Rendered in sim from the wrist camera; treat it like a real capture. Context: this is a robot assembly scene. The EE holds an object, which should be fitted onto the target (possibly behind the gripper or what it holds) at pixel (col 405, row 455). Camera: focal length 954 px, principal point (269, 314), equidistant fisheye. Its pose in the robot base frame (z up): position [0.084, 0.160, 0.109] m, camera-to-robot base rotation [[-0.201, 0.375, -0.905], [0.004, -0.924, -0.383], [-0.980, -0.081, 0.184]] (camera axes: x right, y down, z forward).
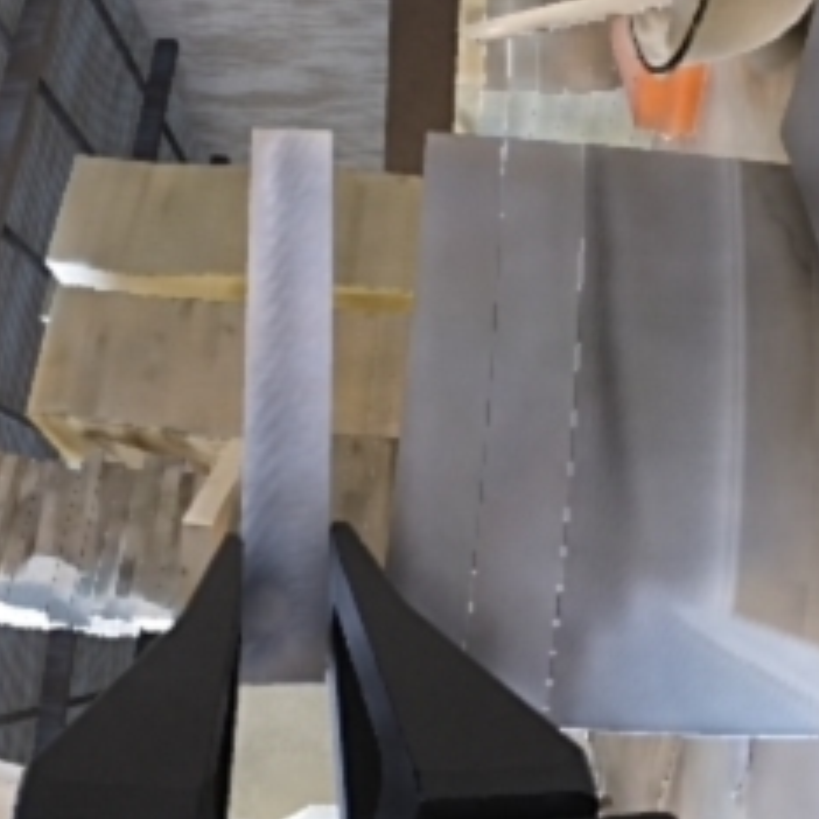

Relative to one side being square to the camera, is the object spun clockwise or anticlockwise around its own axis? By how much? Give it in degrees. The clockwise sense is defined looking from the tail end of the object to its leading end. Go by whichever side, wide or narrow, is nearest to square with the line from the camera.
anticlockwise, 7°
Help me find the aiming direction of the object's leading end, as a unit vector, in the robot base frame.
[-0.21, -0.03, -0.98]
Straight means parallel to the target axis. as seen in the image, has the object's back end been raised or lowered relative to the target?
it's been lowered.
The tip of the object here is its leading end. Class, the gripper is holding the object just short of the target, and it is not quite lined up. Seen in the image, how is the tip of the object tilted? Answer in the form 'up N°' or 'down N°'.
up 5°
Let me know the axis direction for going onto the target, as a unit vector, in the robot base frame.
[0.00, 0.00, -1.00]
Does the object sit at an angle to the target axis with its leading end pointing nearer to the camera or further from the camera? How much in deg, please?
further, 11°
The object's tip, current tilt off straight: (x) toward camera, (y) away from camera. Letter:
y
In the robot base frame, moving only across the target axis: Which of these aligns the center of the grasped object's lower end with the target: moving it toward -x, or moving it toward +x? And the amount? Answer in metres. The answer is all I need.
+x, 0.0028 m
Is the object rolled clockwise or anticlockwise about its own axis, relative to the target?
clockwise
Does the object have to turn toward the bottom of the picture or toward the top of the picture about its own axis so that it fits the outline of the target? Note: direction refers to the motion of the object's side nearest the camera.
up
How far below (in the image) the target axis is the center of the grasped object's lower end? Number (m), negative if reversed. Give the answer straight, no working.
-0.0046
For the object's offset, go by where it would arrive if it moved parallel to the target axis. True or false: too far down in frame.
False
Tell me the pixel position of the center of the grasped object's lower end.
(311, 425)
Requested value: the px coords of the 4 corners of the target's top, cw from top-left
(425, 128), (425, 308), (385, 675), (363, 716)
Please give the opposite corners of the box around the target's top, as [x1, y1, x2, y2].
[363, 128, 425, 716]
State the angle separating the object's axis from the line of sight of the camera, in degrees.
86°
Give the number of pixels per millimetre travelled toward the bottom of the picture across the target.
4.5
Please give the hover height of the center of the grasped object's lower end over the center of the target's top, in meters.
0.0214 m
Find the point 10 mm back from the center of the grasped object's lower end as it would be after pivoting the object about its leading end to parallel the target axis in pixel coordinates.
(267, 421)
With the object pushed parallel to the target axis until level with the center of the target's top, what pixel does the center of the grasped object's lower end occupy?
(407, 434)
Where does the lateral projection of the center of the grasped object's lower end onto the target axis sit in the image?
(309, 446)
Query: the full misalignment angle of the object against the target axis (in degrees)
12°
